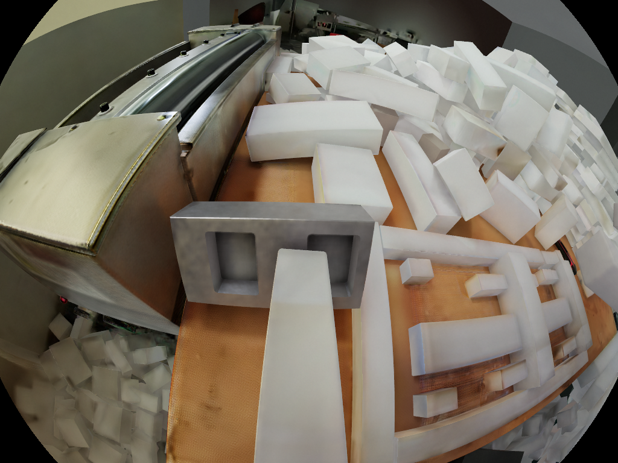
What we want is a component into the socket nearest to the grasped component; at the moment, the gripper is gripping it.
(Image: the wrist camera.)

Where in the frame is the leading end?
[300, 275]

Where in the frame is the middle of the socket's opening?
[331, 268]

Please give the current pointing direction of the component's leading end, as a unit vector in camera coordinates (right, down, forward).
[-0.01, -0.53, 0.85]

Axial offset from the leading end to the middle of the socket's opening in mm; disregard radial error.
6.0 mm

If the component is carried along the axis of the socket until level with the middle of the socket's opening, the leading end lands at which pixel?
[300, 270]

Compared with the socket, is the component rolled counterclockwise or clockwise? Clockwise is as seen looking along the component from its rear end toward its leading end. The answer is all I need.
Clockwise

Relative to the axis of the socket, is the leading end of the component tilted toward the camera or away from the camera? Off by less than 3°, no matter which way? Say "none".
Toward

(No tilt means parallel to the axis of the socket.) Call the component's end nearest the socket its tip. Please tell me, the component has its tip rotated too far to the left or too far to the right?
Too far to the right.

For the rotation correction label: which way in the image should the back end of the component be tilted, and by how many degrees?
Right, 2°

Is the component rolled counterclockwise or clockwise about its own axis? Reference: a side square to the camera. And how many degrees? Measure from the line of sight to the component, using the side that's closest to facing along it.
Clockwise, 3°
